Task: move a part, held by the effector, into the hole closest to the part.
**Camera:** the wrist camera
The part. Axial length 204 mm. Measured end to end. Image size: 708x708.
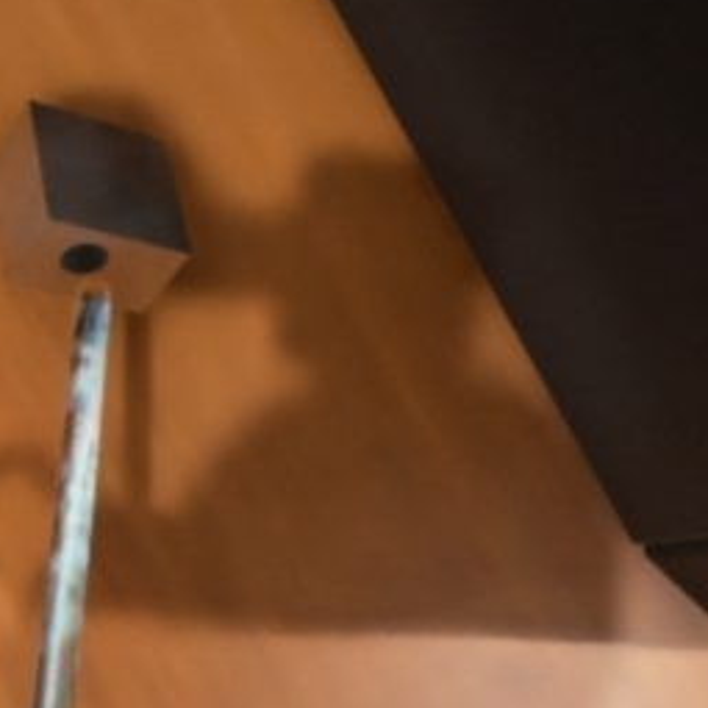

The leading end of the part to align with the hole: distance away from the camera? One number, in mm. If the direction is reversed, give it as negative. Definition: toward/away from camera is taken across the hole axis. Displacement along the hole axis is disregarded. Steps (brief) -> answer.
Leading end at (94, 285), hole at (84, 258)
Gap along the axis ≈ 18.1 mm
Pushed straight in, it lands at (81, 215)
Its miss has a component of 43.6 px toward the camera
Scale that way ≈ 3.2 px/mm
Offset = 43.6 / 3.2 = 13.6 mm
=> +13.6

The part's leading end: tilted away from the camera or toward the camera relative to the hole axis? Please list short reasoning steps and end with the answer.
If it were straight, the part would be seen about 52° from end-on
It's seen about 55° from end-on
Its back end leans 55 - 52 = 3° away from the camera, so its leading end points toward the camera
=> Toward

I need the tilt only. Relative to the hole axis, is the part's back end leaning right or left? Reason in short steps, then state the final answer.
Leading end at (94, 285)
50 mm back along its center line: (85, 519)
If it were straight, that would be at (135, 508)
The difference has a component of 51.3 px left
At about 5.7 px/mm, that's 51.3 / 5.7 = 9.0 mm
Its back end leans asin(9.0 / 50) = 10° that way, so its leading end points right
=> Left

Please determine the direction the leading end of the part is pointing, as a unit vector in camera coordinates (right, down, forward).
[0.02, -0.89, 0.45]

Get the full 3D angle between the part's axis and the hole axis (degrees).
11°
